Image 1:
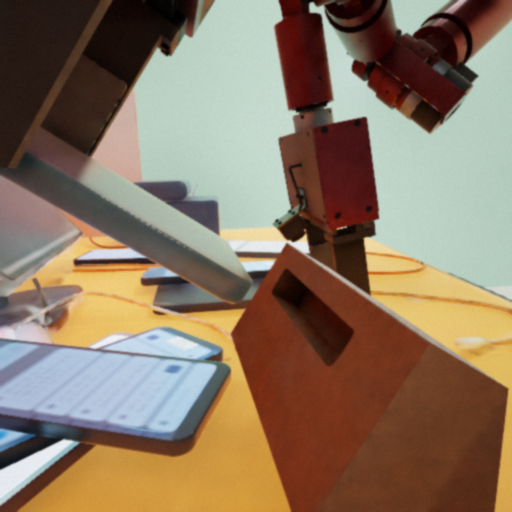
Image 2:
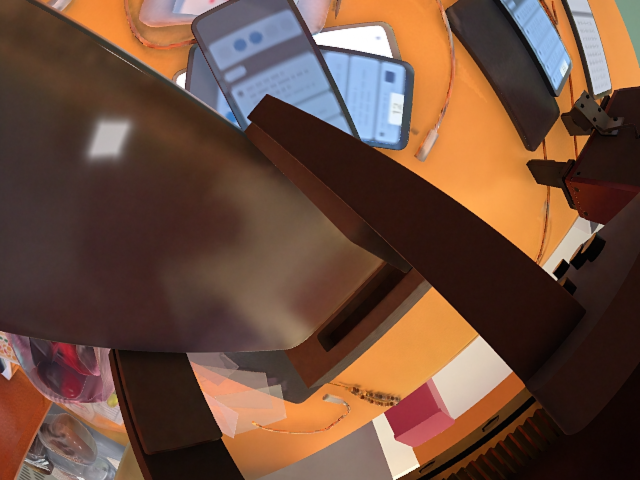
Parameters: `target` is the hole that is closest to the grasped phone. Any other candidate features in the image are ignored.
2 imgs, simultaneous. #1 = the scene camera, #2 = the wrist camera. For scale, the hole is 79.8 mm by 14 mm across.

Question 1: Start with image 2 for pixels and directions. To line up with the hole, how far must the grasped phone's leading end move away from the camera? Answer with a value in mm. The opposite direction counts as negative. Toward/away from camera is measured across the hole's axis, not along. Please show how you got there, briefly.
Image 2: leading end at (338, 298), hole at (363, 302)
Image 1: leading end at (234, 268), hole at (302, 307)
Let g be the gap along the axis, d the offset away from image 2's camera, and s the offset downward in image 2
s ≈ 0.0 mm
In image 2 it looks 13.0 mm out along the axis: 0.41 g + 0.91 d = 13.0
In image 1 it looks 28.7 mm out along the axis: 0.91 g - 0.2 d - 0.37 s = 28.7
Solving: g = 31.6 mm, d = 0.1 mm
=> -0.1
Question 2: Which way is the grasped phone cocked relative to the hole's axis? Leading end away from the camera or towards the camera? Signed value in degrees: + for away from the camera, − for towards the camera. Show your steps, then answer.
Leading end at (338, 298)
50 mm back along its center line: (272, 285)
If it were straight, that would be at (271, 283)
The difference has a component of 2.1 px towards the camera
At about 2.02 px/mm, that's 2.1 / 2.02 = 1.0 mm
Its rear end leans asin(1.0 / 50) = 1° that way, so its leading end points away from the camera
=> 1
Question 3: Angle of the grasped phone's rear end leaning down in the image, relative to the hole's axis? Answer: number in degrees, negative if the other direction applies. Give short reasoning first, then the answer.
Leading end at (338, 298)
50 mm back along its center line: (272, 285)
If it were straight, that would be at (271, 283)
The difference has a component of 1.3 px down in the image
At about 2.77 px/mm, that's 1.3 / 2.77 = 0.5 mm
Its rear end leans asin(0.5 / 50) = 1° that way, so its leading end points up in the image
=> 1
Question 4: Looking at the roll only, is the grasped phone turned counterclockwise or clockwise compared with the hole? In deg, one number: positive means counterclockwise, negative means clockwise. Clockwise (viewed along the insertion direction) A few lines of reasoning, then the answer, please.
Across its leading end, its midline runs from (297, 338) to (384, 250)
Matched to the hole, that would run from (297, 339) to (384, 249)
So it's rolled about 0°
=> 0
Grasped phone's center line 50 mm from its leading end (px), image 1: (110, 195)
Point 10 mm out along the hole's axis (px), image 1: (281, 295)
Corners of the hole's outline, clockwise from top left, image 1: (285, 267), (355, 331), (330, 370), (270, 292)
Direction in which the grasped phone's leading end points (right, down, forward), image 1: [0.82, 0.50, 0.27]
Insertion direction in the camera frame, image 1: [0.83, 0.48, 0.27]
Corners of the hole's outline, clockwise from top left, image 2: (401, 246), (418, 262), (327, 353), (315, 336)
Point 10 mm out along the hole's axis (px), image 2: (356, 301)
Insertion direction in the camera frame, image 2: [0.54, 0.27, 0.80]
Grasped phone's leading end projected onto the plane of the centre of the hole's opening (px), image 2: (363, 302)
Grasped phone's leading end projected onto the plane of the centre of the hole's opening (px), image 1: (302, 307)
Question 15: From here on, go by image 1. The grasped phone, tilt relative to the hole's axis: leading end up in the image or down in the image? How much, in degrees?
Down, 1°
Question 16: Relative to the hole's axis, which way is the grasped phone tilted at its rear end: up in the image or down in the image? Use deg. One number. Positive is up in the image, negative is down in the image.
1
